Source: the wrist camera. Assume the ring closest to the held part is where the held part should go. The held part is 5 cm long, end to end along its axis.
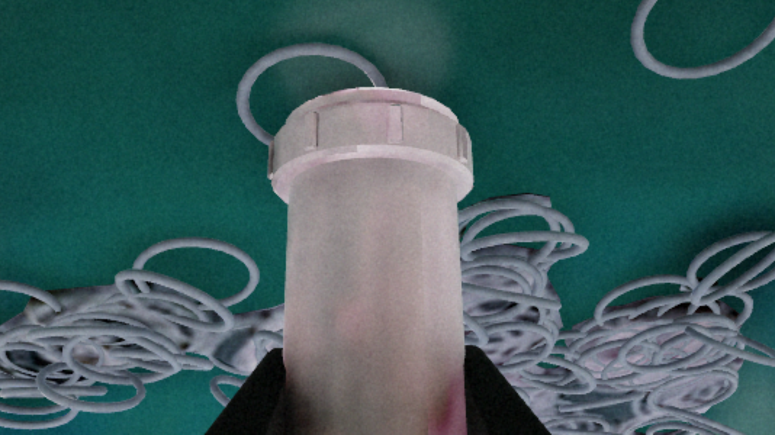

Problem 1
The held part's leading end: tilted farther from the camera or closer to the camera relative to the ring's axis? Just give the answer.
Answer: closer

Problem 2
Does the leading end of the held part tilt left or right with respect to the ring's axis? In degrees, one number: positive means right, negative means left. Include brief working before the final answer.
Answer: Leading end at (372, 127)
30 mm back along its center line: (373, 321)
If it were straight, that would be at (387, 293)
The difference has a component of 13.5 px left
At about 7.51 px/mm, that's 13.5 / 7.51 = 1.8 mm
Its rear end leans asin(1.8 / 30) = 3° that way, so its leading end points right
=> 3

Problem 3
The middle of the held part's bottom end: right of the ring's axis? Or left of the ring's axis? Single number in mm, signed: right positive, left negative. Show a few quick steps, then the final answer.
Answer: Leading end at (372, 127), ring at (313, 107)
Gap along the axis ≈ 5.9 mm
Pushed straight on, it lands at (369, 100)
Its miss has a component of 56.6 px right
Scale that way ≈ 6.32 px/mm
Offset = 56.6 / 6.32 = 9.0 mm
=> 9.0

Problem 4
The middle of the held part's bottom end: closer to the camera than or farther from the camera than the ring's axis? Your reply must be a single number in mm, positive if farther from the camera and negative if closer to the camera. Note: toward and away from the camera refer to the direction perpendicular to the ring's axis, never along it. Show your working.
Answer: Leading end at (372, 127), ring at (313, 107)
Gap along the axis ≈ 5.9 mm
Pushed straight on, it lands at (369, 100)
Its miss has a component of 3.6 px closer to the camera
Scale that way ≈ 4.58 px/mm
Offset = 3.6 / 4.58 = 0.8 mm
=> -0.8

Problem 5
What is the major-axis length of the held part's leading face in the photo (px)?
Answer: 174 px

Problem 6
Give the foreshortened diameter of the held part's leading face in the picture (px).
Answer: 77 px

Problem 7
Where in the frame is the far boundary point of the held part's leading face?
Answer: (373, 161)

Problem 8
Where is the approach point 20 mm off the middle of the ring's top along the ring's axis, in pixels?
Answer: (315, 205)

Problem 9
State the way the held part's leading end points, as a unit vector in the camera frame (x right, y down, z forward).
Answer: [-0.01, -0.92, 0.38]
